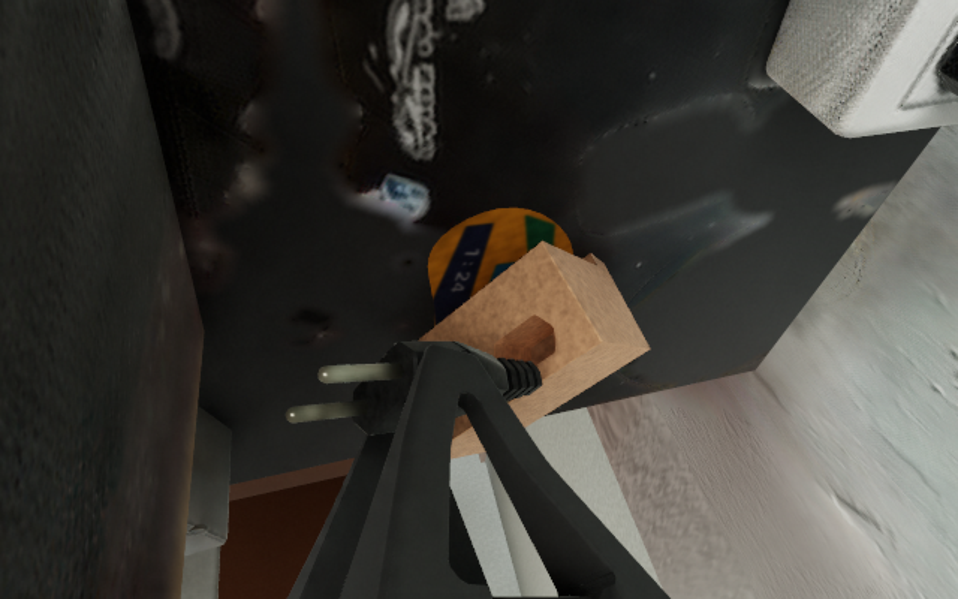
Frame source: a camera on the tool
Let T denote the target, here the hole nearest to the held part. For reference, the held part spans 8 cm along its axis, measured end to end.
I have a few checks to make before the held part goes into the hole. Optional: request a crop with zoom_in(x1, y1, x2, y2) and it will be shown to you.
zoom_in(260, 110, 680, 530)
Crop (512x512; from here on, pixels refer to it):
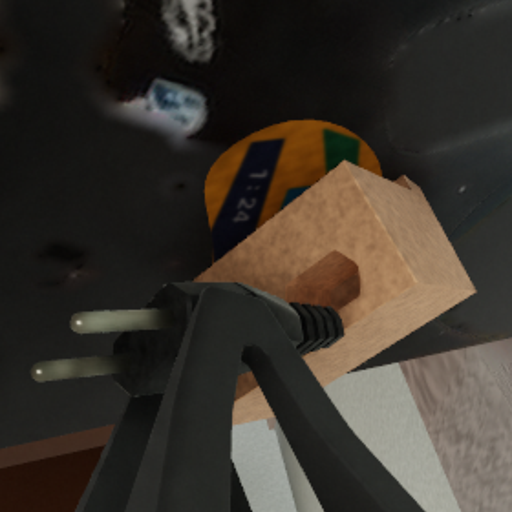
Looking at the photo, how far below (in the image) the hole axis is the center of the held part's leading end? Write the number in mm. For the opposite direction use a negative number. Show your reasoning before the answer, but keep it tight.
Leading end at [329, 327], hole at [321, 290]
Gap along the axis ≈ 1.6 mm
Pushed straight in, it lands at [332, 327]
Its miss has a component of 36.2 px toward the bottom of the picture
Scale that way ≈ 3.62 px/mm
Offset = 36.2 / 3.62 = 10.0 mm
Final answer: 10.0
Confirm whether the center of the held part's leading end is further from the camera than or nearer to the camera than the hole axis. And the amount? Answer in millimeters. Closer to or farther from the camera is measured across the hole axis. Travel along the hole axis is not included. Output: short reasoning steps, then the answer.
Leading end at [329, 327], hole at [321, 290]
Gap along the axis ≈ 1.6 mm
Pushed straight in, it lands at [332, 327]
Its miss has a component of 12.2 px nearer to the camera
Scale that way ≈ 3.18 px/mm
Offset = 12.2 / 3.18 = 3.8 mm
Final answer: 3.8 mm nearer
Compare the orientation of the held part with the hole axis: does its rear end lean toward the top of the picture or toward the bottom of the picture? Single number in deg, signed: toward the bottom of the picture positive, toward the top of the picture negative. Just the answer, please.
4
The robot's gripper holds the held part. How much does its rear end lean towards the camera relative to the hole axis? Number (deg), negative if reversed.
-12
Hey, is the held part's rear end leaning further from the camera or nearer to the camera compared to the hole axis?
Further
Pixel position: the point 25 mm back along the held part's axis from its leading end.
[262, 332]
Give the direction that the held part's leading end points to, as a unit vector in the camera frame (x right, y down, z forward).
[0.72, 0.05, 0.69]
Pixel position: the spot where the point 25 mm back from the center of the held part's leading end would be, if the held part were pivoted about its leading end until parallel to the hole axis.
[279, 326]
